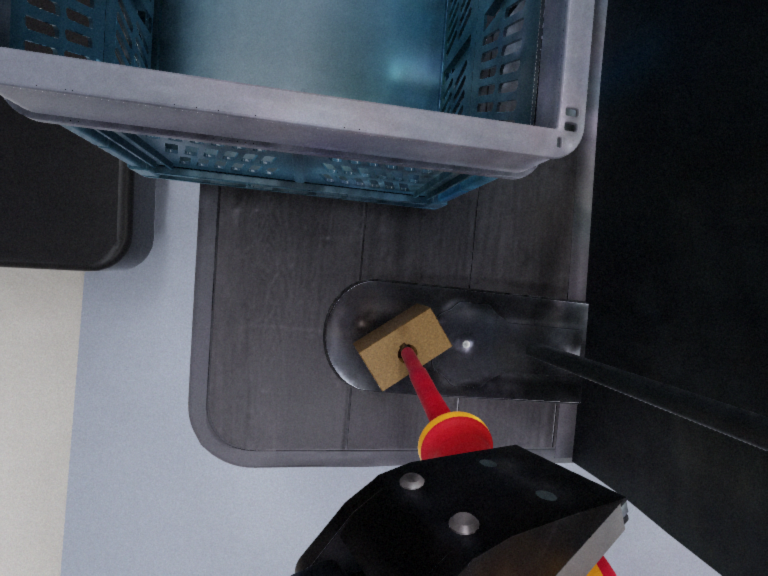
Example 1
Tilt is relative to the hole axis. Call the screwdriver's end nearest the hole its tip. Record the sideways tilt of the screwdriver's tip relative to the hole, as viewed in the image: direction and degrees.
Right, 4°
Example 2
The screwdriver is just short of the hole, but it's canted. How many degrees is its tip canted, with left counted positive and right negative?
-4°
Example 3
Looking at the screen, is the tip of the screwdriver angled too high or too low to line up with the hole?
Too high
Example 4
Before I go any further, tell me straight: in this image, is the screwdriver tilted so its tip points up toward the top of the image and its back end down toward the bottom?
Yes
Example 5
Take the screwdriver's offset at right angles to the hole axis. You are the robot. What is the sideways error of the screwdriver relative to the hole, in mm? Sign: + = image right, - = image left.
-5 mm
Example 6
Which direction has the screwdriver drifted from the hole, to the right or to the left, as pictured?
It has drifted to the left.
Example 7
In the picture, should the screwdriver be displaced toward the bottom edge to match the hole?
Yes
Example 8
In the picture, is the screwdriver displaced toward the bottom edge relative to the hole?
No
